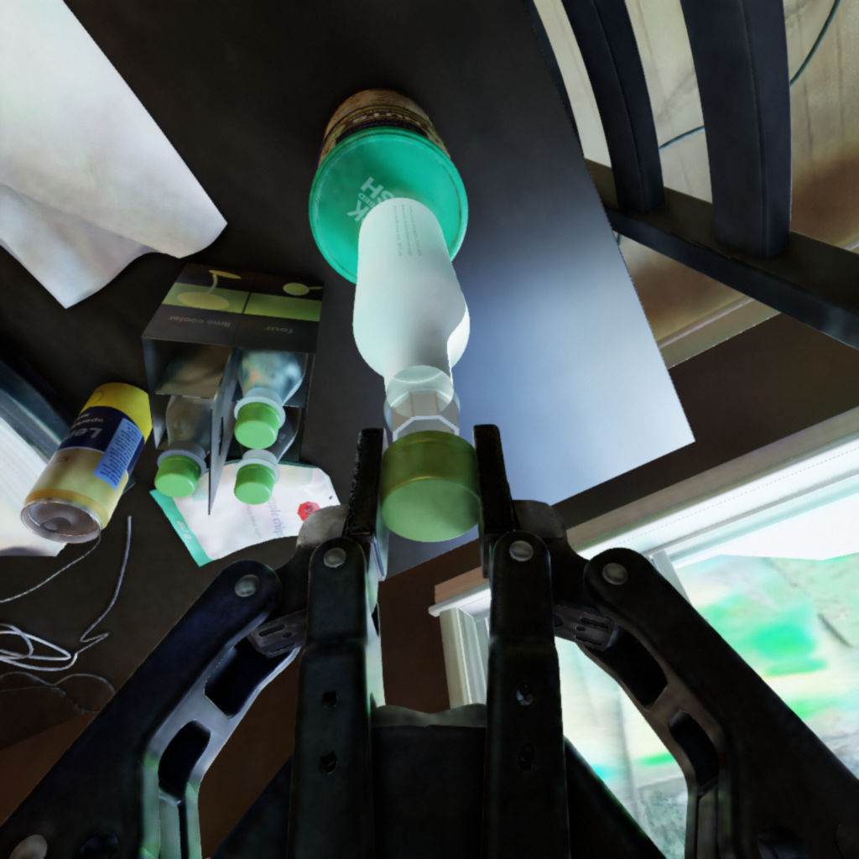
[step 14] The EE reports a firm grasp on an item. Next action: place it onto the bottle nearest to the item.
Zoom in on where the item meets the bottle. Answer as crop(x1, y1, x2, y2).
crop(310, 290, 570, 550)
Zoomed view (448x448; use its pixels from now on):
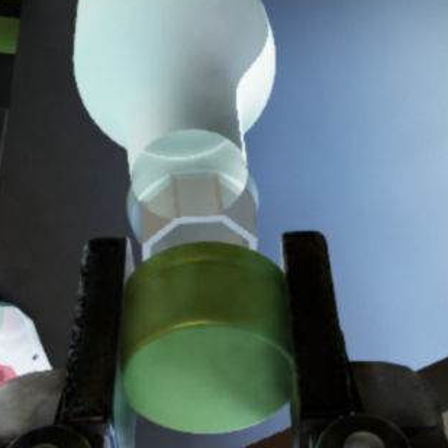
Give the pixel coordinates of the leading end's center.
(207, 303)
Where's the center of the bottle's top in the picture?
(199, 259)
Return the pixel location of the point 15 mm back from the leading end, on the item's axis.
(208, 377)
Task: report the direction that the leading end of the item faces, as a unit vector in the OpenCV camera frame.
[-0.01, -0.68, 0.73]
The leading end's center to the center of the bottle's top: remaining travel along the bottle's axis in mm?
19.3 mm
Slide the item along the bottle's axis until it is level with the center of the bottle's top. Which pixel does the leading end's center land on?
(197, 223)
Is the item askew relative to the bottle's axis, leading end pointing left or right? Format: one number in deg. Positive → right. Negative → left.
5
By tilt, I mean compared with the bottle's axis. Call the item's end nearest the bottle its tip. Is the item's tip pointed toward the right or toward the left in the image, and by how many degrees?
Toward the right, 5°
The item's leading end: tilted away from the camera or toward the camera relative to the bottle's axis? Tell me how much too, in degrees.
0 degrees
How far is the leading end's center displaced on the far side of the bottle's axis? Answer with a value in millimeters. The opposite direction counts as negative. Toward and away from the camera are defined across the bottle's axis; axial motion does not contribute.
-8.9
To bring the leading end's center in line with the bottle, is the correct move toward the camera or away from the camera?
Away
